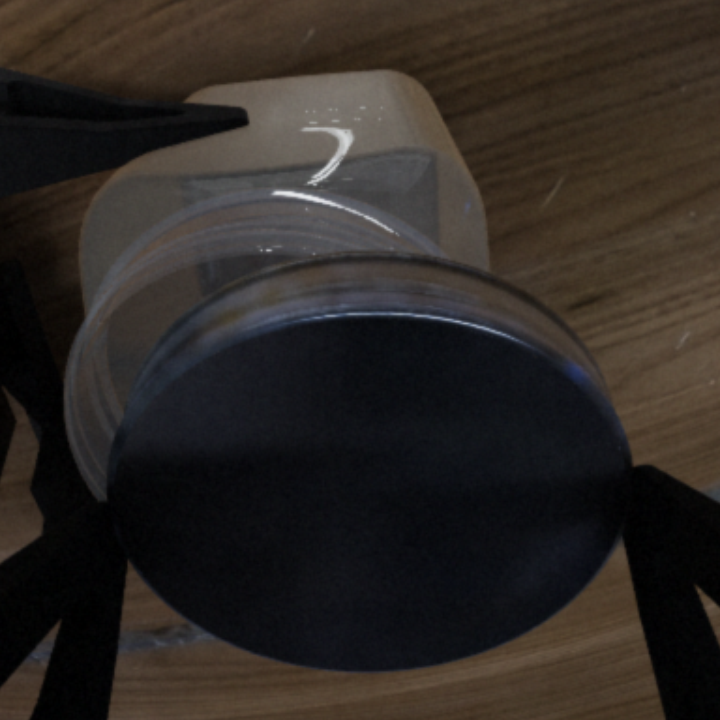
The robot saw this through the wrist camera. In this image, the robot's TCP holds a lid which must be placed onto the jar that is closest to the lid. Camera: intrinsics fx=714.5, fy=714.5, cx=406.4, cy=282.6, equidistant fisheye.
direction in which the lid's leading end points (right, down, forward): [-0.06, -0.47, 0.88]
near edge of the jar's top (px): (278,244)
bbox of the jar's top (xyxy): [63, 248, 504, 592]
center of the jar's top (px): (279,453)
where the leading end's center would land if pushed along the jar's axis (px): (369,464)
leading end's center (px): (369,474)
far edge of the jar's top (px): (284,593)
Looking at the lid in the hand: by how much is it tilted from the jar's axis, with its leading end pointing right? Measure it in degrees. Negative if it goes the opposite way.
+0.8
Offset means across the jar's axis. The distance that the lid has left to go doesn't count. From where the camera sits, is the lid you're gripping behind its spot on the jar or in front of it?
Behind
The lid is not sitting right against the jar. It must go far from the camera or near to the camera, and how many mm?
Near to the camera, by 1.9 mm.
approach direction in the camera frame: [-0.08, -0.45, 0.89]
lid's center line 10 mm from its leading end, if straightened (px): (371,515)
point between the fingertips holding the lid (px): (369,521)
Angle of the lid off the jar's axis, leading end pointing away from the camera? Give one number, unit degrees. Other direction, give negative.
-1.2
